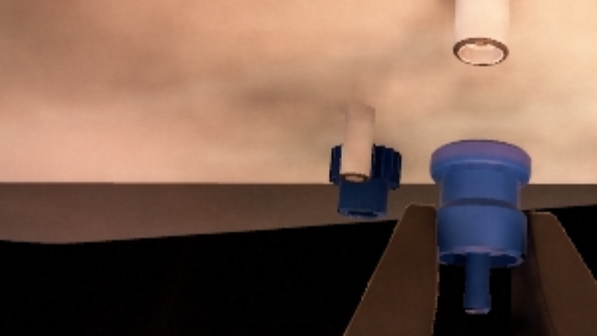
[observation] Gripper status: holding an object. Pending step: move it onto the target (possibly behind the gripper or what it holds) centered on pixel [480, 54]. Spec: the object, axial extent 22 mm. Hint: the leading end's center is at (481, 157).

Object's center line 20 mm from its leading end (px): (476, 298)
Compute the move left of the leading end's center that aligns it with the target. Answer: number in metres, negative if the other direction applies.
0.0007
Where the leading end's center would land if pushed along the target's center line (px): (485, 49)
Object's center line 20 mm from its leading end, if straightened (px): (475, 299)
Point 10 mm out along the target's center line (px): (478, 117)
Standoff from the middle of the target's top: 0.0167 m
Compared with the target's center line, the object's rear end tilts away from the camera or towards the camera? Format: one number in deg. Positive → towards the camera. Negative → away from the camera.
4
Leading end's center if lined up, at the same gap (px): (476, 160)
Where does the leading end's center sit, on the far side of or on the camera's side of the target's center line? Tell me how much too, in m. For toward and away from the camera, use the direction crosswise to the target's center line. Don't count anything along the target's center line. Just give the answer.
Camera's side, 0.0017 m
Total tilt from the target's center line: 4°
